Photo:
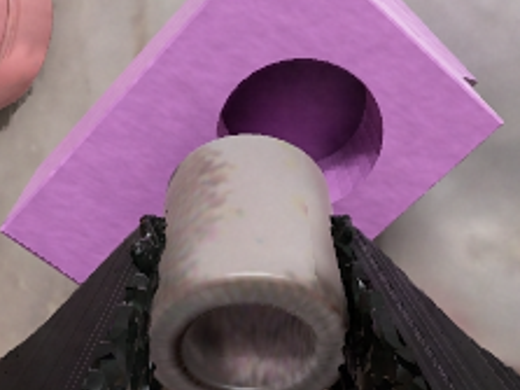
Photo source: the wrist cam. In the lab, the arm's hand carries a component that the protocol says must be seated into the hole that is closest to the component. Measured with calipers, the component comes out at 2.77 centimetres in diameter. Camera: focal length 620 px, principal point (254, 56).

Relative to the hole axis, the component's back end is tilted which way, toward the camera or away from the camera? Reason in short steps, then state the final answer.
Leading end at (247, 198)
20 mm back along its center line: (248, 293)
If it were straight, that would be at (248, 276)
The difference has a component of 19.0 px away from the camera
At about 5.85 px/mm, that's 19.0 / 5.85 = 3.2 mm
Its back end leans asin(3.2 / 20) = 9° that way, so its leading end points toward the camera
Answer: Away
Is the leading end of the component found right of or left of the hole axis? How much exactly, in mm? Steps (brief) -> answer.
Leading end at (247, 198), hole at (299, 137)
Gap along the axis ≈ 14.7 mm
Pushed straight in, it lands at (247, 157)
Its miss has a component of 54.6 px left
Scale that way ≈ 5.2 px/mm
Offset = 54.6 / 5.2 = 10.5 mm
Answer: 10.5 mm left
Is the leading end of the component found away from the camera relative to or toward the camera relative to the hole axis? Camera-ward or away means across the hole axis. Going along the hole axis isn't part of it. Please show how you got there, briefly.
Leading end at (247, 198), hole at (299, 137)
Gap along the axis ≈ 14.7 mm
Pushed straight in, it lands at (247, 157)
Its miss has a component of 14.5 px away from the camera
Scale that way ≈ 4.67 px/mm
Offset = 14.5 / 4.67 = 3.1 mm
Answer: Away
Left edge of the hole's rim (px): (216, 145)
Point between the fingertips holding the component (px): (248, 251)
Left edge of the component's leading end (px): (167, 205)
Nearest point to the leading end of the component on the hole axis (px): (307, 176)
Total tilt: 9°
